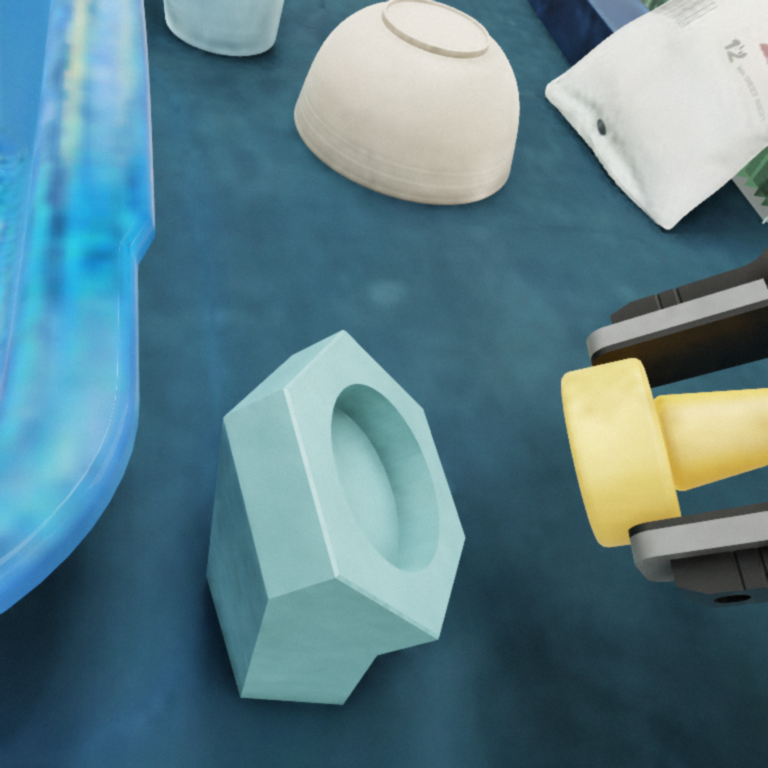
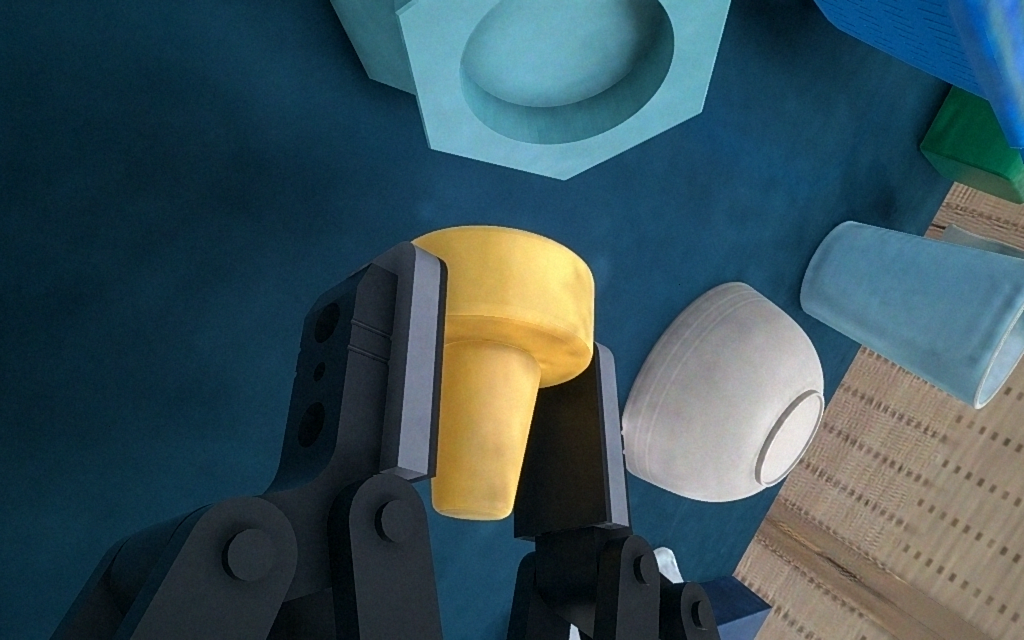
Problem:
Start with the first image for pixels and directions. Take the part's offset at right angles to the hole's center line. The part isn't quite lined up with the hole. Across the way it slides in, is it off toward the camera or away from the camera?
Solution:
away

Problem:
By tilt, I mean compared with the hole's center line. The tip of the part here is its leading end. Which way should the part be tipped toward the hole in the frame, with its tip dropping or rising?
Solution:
dropping

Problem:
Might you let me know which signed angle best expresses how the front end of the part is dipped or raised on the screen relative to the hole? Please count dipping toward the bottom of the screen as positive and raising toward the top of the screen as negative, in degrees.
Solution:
-9°

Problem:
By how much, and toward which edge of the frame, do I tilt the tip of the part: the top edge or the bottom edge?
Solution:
9° toward the bottom edge

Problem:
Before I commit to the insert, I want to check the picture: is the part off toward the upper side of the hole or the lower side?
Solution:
It's off toward the lower side in the picture.

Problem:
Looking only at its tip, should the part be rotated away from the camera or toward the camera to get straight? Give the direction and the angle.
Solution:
Away from the camera, 6°

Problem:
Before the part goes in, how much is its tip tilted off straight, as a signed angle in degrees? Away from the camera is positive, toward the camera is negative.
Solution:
-6°
